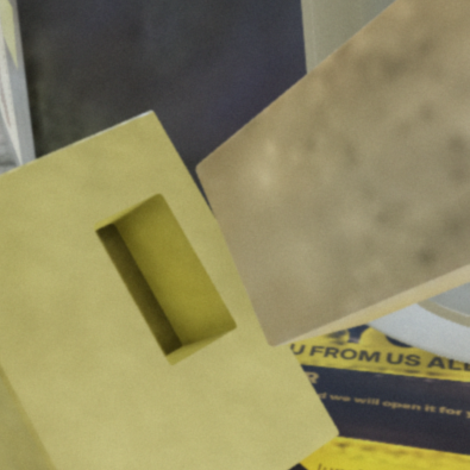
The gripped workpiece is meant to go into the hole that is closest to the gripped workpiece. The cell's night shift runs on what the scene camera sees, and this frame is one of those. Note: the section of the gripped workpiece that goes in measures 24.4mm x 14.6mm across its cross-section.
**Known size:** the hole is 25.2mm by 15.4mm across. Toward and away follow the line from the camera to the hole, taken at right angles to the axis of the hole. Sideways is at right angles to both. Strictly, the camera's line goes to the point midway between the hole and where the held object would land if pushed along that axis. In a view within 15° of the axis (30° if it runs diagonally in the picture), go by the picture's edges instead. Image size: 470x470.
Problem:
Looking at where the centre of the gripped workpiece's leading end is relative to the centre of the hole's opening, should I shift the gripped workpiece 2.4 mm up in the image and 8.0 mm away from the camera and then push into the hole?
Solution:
Not yet. Swing the gripped workpiece's rear end 5° down in the image and 3° away from the camera, pivoting on its leading end. Turn it 14° counterclockwise, as seen from its rear end. Then make that move, and guide it straight in.
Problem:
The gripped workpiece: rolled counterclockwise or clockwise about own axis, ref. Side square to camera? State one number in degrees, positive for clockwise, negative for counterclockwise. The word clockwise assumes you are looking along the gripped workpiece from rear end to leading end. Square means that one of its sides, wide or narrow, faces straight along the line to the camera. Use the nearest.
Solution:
+15
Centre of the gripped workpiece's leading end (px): (275, 245)
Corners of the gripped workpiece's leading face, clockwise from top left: (190, 166), (284, 150), (362, 325), (266, 349)
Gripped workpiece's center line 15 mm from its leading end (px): (365, 192)
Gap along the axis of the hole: 30.2 mm
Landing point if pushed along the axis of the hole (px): (135, 307)
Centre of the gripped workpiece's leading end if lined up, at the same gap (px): (309, 208)
